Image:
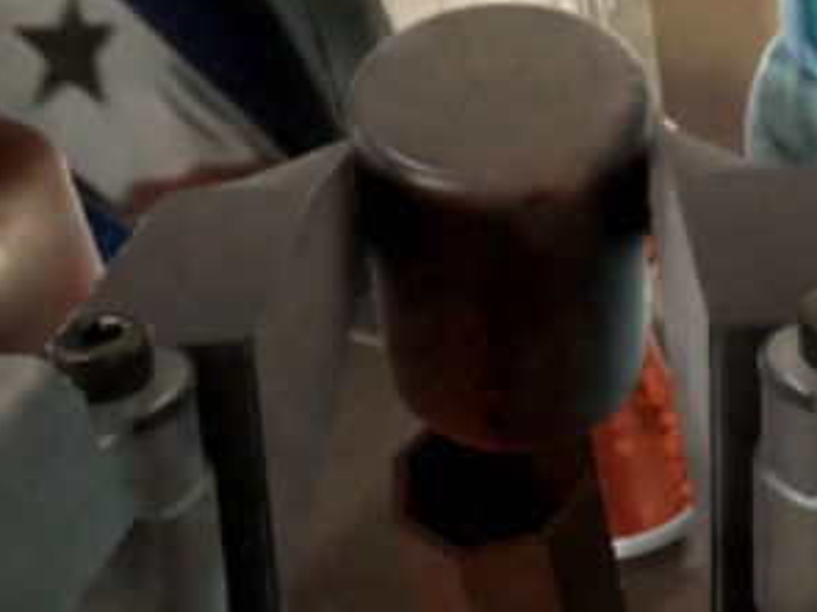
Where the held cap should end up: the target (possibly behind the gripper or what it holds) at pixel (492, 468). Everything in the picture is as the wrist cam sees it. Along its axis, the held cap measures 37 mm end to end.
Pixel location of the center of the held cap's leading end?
x=514, y=340

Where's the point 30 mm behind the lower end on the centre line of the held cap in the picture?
x=496, y=136

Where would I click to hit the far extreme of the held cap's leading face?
x=492, y=247

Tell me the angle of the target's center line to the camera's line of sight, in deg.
46 deg

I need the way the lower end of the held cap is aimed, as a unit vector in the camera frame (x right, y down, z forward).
[0.07, 0.82, 0.56]

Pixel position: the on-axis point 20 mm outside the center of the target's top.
x=455, y=324

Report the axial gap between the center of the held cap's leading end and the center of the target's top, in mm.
10 mm

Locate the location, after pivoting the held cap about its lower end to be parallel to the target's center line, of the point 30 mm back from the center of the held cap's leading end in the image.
x=460, y=110

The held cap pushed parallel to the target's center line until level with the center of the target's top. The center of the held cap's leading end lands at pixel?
x=530, y=408

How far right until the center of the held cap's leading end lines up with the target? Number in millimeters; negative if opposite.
-6

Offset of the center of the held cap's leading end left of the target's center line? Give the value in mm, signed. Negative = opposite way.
-6

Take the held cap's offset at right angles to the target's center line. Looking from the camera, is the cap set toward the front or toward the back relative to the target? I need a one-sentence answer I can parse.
It is set toward the back.

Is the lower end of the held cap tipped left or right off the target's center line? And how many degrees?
left, 5 deg

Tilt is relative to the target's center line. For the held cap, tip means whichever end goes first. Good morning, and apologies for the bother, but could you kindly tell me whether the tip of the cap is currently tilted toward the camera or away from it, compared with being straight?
Away

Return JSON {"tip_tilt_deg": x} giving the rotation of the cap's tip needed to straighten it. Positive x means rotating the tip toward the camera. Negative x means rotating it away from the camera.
{"tip_tilt_deg": 11}
